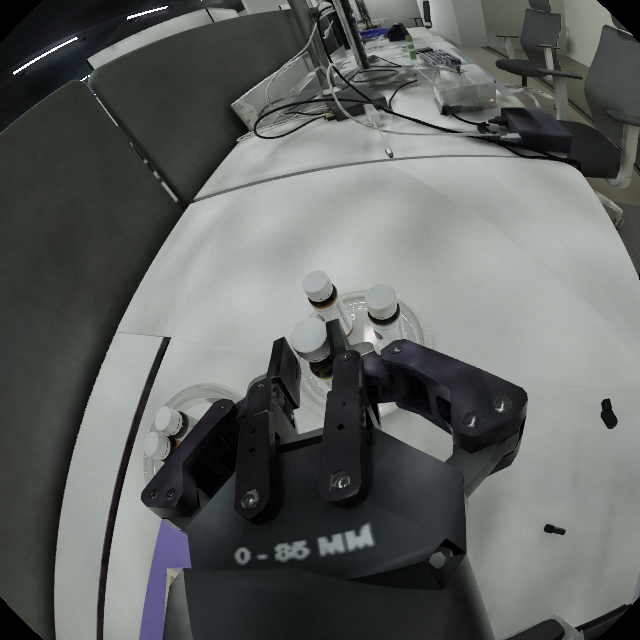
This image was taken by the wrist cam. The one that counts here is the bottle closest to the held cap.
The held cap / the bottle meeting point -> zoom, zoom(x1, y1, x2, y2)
zoom(260, 290, 370, 400)
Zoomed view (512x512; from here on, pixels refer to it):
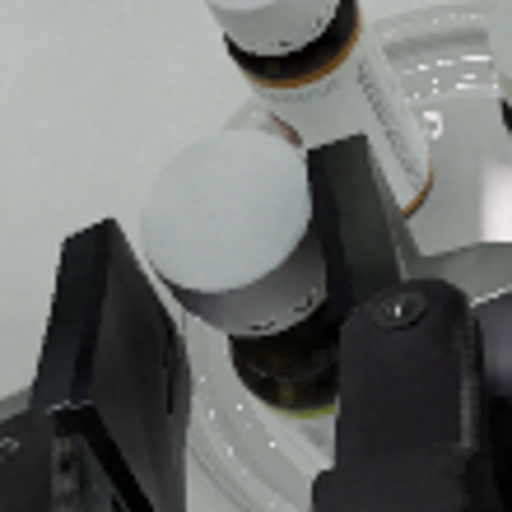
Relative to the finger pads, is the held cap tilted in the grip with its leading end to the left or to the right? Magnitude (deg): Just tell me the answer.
0 deg
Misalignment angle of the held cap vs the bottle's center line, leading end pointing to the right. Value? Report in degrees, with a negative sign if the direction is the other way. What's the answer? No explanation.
-2
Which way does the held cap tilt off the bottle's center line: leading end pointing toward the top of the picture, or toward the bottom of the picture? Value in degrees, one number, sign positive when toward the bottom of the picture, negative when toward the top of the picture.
0
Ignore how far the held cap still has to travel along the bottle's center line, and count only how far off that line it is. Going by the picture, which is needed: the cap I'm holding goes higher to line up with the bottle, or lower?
higher
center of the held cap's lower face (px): (260, 259)
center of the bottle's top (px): (283, 308)
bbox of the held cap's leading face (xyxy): [181, 185, 341, 337]
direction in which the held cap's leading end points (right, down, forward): [0.29, 0.51, 0.81]
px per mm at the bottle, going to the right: 6.7
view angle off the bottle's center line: 31 deg
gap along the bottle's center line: 29 mm
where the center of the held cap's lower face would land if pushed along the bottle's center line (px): (329, 348)
